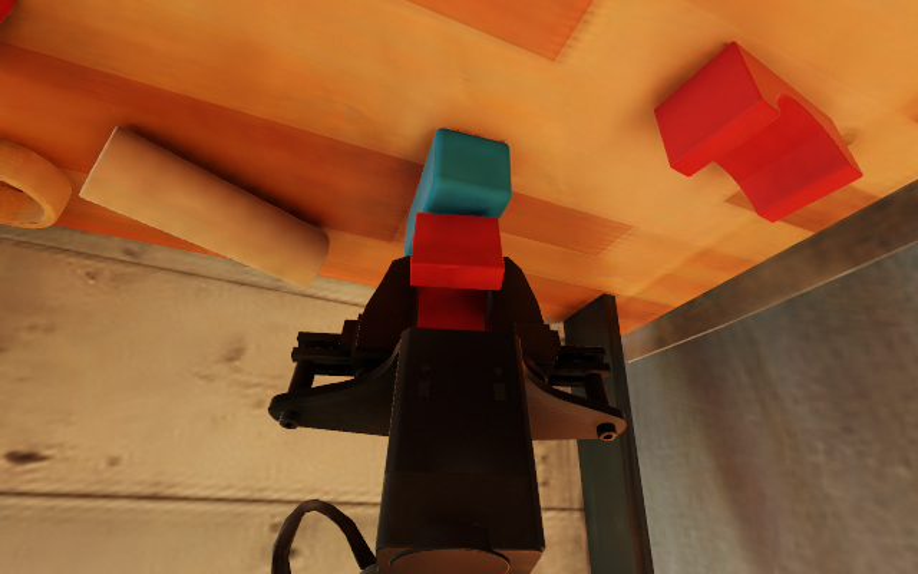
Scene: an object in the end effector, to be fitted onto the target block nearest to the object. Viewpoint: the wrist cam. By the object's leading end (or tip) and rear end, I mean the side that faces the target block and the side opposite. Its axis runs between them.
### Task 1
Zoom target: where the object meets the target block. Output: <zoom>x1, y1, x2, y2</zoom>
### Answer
<zoom>310, 100, 600, 390</zoom>
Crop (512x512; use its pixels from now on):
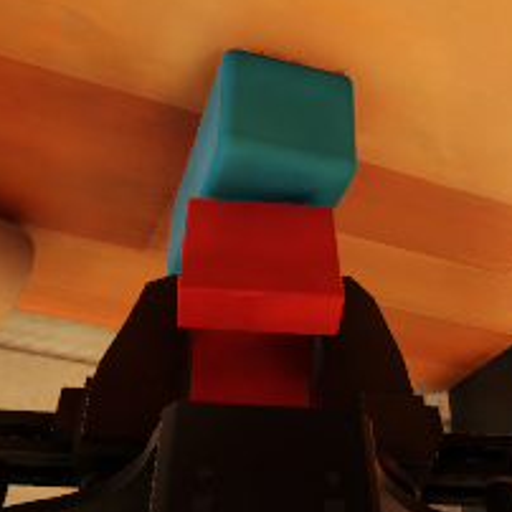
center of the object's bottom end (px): (251, 311)
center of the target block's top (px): (250, 244)
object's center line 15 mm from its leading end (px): (250, 358)
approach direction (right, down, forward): [0.00, -0.87, 0.49]
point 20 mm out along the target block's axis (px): (249, 320)
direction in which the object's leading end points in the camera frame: [-0.01, -0.68, 0.73]
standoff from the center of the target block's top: 14.3 mm
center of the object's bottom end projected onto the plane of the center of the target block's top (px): (251, 259)

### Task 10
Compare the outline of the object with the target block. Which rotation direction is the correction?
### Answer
Clockwise

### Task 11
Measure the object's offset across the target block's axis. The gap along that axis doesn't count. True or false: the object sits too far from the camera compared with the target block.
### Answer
True

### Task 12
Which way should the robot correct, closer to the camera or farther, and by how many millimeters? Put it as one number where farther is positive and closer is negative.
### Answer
-6.0 mm

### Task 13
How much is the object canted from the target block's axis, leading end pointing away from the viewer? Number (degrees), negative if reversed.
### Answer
18

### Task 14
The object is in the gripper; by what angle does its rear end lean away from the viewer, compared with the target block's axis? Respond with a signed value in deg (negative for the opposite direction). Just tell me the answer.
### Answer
-18
